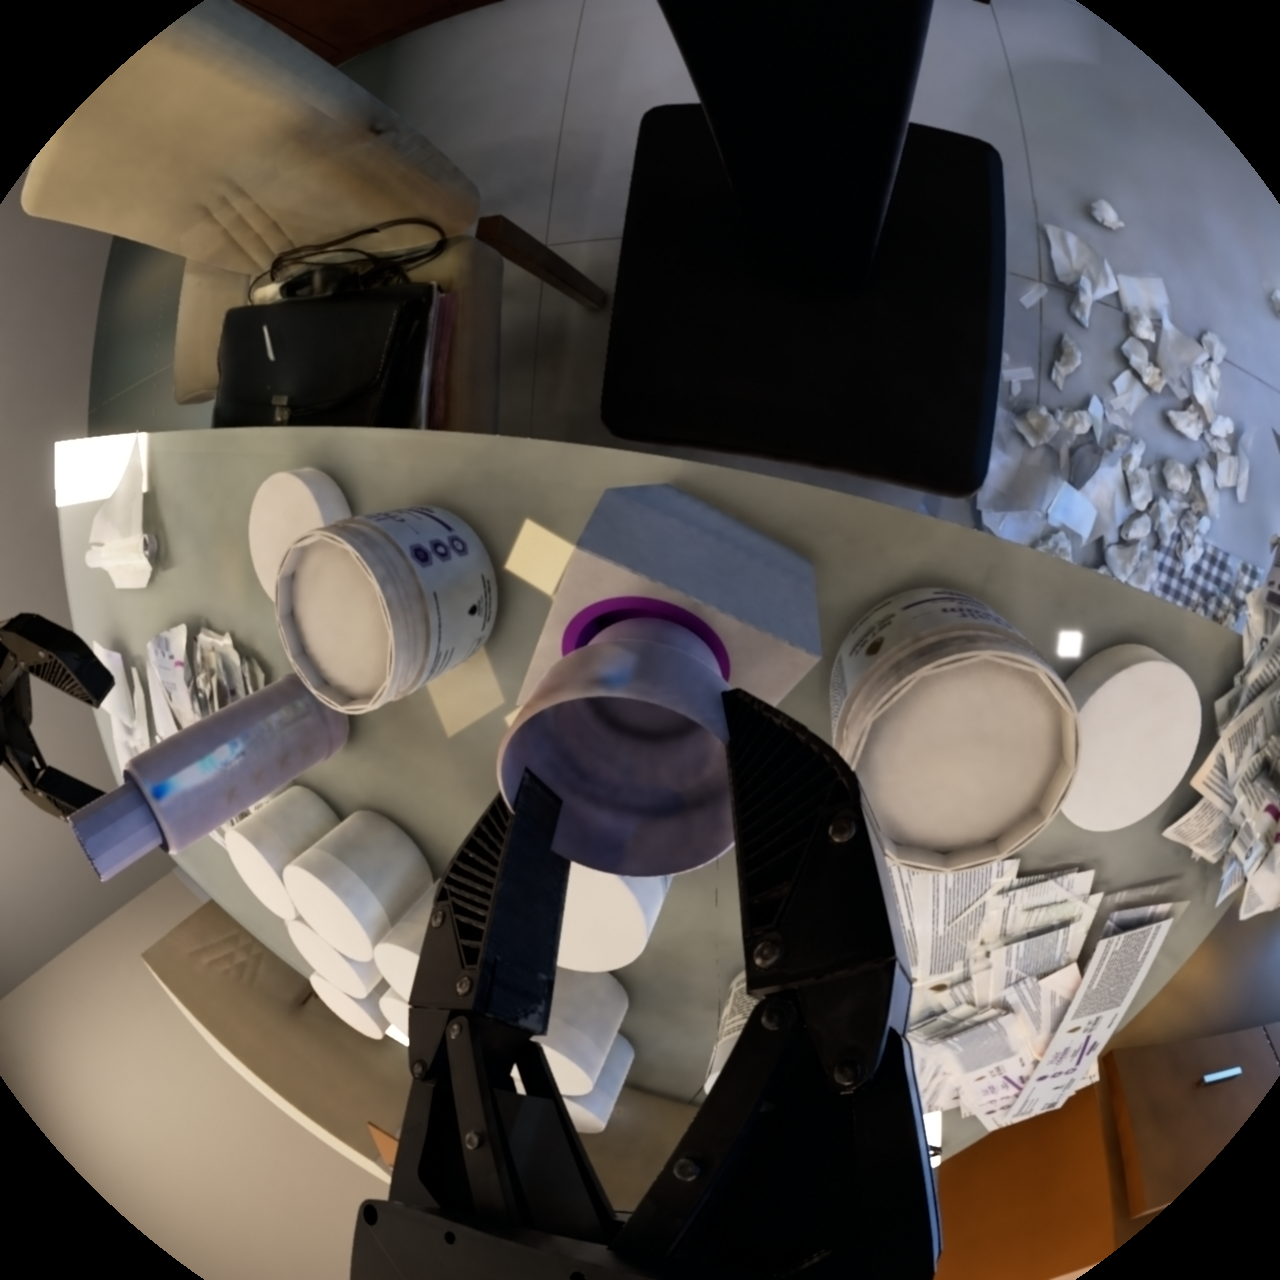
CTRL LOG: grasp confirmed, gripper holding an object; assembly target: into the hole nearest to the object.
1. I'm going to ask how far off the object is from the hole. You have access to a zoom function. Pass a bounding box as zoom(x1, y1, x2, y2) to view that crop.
zoom(500, 570, 840, 910)
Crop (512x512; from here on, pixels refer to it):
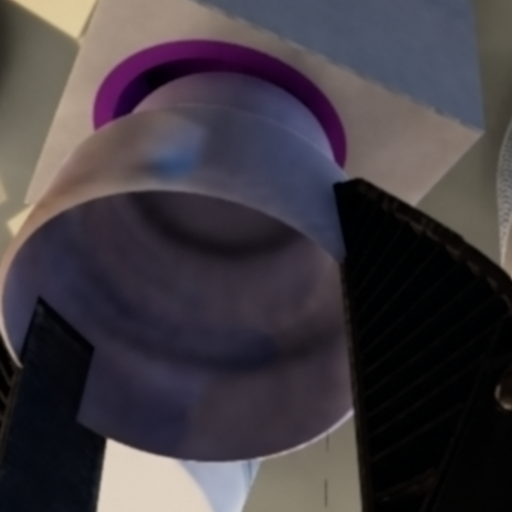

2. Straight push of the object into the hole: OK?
Not yet. Tilt the object's back end 15 degrees away from the viewer, pivoting on its leading end. Shift the object 3.1 mm to the left. Then guide it straight in.
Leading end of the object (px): (226, 164)
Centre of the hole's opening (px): (217, 142)
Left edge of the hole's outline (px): (112, 116)
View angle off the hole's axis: 46 degrees
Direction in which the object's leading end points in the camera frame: [0.14, -0.46, 0.88]
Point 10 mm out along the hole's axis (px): (208, 175)
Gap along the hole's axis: 5.3 mm
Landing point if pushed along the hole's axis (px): (230, 146)
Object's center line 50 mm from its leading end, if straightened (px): (176, 366)
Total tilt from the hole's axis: 15 degrees
